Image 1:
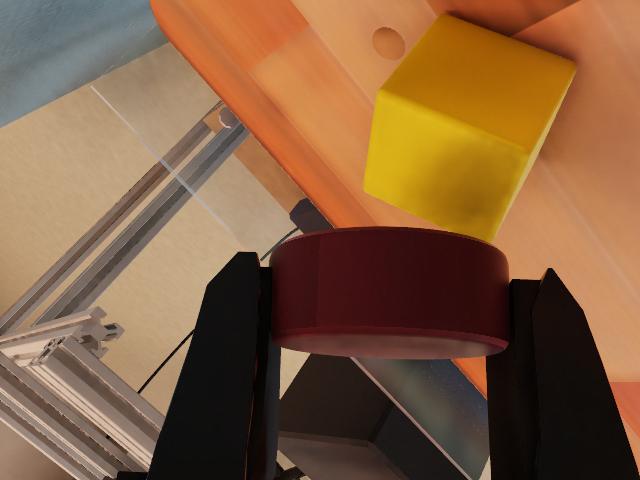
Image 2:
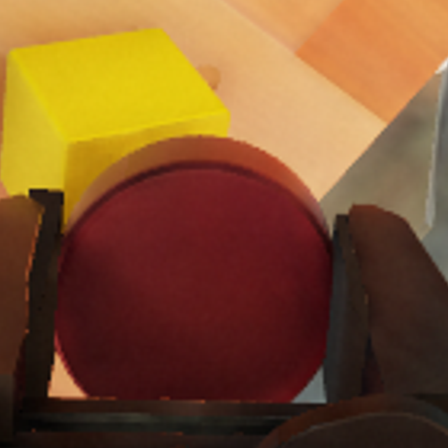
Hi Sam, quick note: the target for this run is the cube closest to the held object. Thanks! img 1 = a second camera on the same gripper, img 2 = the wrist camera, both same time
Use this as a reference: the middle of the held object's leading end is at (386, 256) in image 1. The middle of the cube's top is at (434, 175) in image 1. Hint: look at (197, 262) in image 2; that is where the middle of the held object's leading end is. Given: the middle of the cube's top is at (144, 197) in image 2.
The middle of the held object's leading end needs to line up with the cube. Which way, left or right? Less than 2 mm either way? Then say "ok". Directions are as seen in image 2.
ok
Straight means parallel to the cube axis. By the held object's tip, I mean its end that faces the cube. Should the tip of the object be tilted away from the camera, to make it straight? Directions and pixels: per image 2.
No
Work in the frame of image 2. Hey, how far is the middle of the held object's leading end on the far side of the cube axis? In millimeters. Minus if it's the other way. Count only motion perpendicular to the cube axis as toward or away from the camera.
-2
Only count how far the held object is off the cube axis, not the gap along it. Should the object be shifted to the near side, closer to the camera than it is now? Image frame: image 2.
No
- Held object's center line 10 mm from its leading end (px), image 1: (385, 311)
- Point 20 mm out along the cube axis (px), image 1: (388, 247)
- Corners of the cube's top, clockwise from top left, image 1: (375, 90), (529, 154), (486, 251), (360, 192)
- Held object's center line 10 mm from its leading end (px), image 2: (197, 287)
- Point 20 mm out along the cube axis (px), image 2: (195, 275)
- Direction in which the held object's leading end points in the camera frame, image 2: [-0.12, -0.13, 0.98]
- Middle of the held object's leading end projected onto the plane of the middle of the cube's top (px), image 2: (145, 185)
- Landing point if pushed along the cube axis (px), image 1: (432, 184)
